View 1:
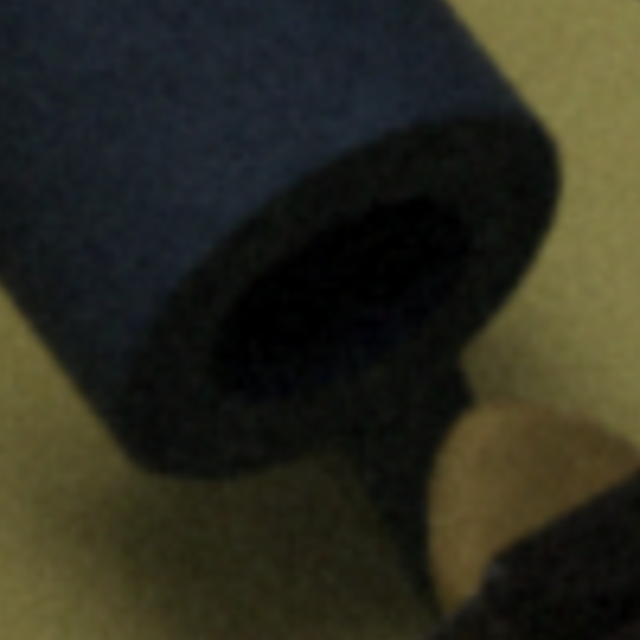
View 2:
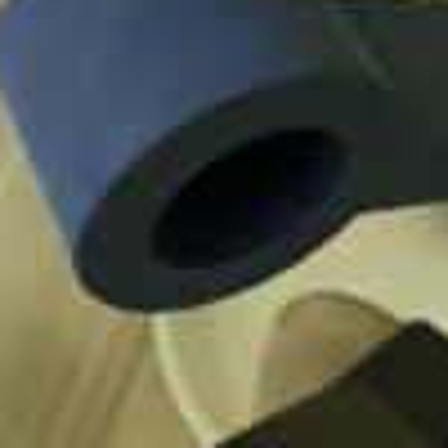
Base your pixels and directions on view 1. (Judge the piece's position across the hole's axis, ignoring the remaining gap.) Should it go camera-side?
No.
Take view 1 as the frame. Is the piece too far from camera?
No
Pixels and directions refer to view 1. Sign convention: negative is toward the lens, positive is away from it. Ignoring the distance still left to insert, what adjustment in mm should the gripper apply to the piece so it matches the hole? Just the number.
3.4
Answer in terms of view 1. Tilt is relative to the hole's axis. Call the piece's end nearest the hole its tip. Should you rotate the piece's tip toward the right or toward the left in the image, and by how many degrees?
Toward the left, 5°
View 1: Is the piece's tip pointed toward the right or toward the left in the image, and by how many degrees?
Toward the right, 5°
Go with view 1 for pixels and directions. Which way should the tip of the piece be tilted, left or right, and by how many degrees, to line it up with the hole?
Left, 5 degrees
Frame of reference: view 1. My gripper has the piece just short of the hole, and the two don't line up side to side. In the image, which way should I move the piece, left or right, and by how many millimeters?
Left, 3.0 mm
